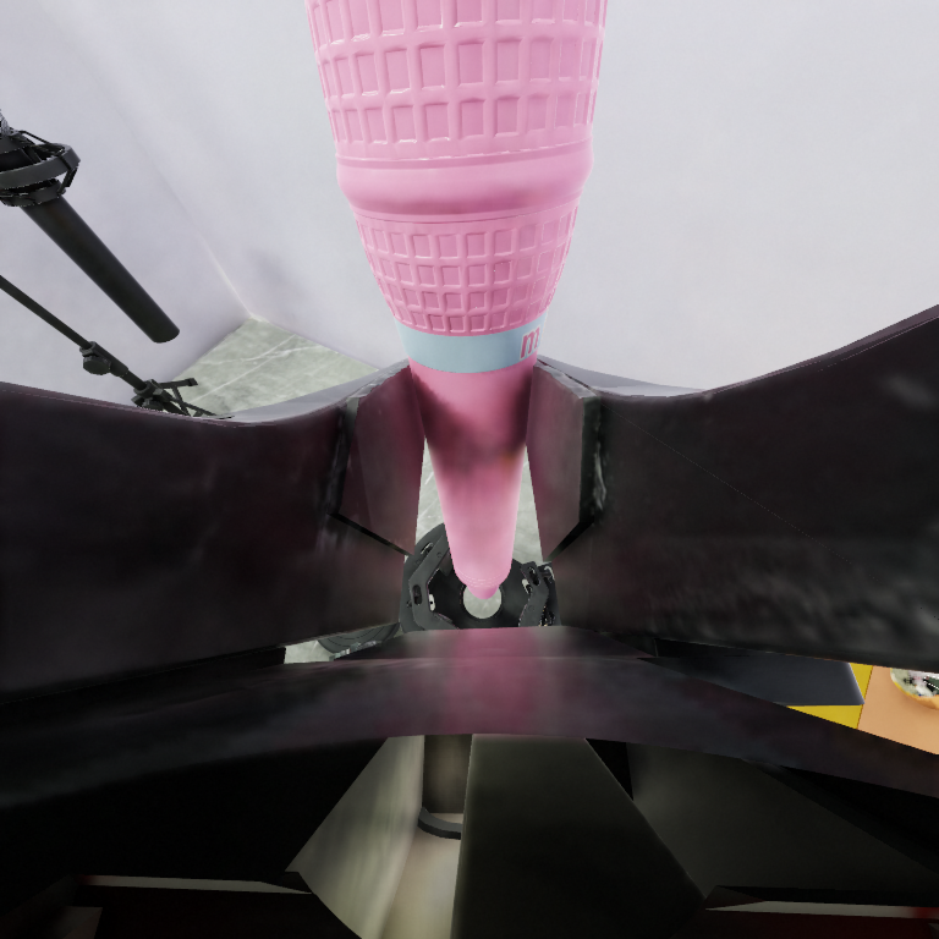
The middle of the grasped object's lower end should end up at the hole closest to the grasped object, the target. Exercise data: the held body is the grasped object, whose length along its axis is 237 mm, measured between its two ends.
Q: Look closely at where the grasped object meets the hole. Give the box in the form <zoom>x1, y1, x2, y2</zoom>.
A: <zoom>430, 530, 560, 660</zoom>
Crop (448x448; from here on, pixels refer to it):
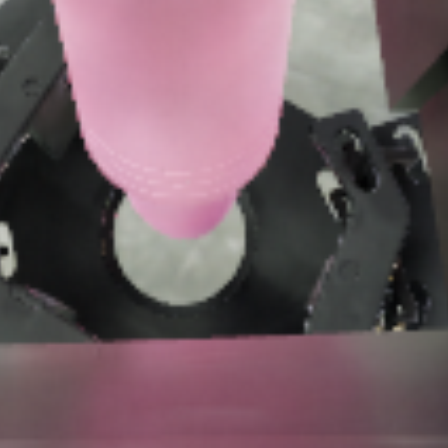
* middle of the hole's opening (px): (177,232)
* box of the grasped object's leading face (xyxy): [138, 155, 229, 242]
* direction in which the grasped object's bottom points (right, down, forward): [0.05, 0.66, 0.75]
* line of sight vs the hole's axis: 6.5°
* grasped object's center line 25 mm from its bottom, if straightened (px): (181,175)
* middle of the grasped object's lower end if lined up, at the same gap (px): (173,213)
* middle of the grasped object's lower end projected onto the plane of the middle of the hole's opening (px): (185,218)
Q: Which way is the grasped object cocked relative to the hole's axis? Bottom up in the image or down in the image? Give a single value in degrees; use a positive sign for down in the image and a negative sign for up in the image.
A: 13.8
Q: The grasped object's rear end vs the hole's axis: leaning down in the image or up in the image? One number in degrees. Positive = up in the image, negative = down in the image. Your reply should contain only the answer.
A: 13.8
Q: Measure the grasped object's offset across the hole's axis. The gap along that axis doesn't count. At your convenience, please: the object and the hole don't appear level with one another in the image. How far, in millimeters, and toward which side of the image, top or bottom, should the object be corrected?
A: Toward the bottom, 3 mm
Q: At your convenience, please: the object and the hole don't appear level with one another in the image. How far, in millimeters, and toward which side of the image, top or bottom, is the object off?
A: Toward the top, 3 mm
